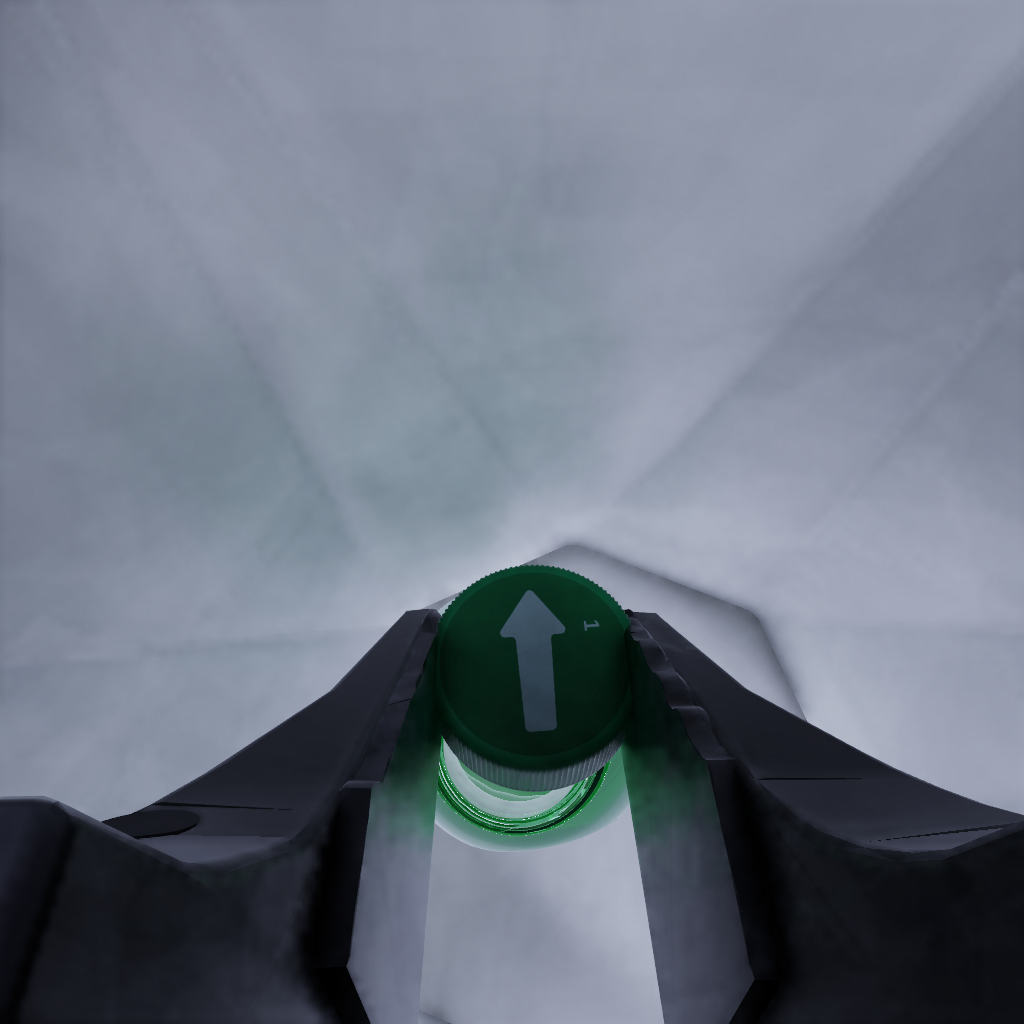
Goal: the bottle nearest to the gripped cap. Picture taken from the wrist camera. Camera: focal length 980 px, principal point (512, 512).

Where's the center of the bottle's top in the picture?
(513, 745)
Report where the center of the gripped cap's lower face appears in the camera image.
(533, 688)
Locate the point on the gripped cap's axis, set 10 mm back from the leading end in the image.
(534, 666)
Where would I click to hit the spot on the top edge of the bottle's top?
(513, 663)
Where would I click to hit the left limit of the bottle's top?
(432, 745)
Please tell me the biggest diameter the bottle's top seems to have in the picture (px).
165 px
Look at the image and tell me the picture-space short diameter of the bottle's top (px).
160 px
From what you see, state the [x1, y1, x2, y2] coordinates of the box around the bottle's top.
[433, 664, 594, 828]
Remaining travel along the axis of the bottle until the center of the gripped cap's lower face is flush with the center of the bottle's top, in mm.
Can't tell exactly from nearly end-on: probably 0 to 14 mm. A side view would help.
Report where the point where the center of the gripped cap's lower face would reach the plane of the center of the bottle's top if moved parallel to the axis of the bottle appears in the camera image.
(534, 686)
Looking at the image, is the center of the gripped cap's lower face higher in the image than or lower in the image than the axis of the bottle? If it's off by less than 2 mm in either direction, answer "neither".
Higher
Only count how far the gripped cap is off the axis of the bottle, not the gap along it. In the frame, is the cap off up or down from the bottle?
up
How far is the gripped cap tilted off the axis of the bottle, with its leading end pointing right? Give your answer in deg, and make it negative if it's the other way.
-2
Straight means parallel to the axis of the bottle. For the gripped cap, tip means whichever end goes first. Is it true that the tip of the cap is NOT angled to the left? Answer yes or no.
no
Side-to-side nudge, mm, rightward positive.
-3.2 mm
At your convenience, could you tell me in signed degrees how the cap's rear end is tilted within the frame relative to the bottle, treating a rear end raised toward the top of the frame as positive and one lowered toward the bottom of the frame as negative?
+20°
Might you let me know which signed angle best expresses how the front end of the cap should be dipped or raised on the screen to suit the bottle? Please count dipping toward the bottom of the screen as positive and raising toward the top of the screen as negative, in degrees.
-20°
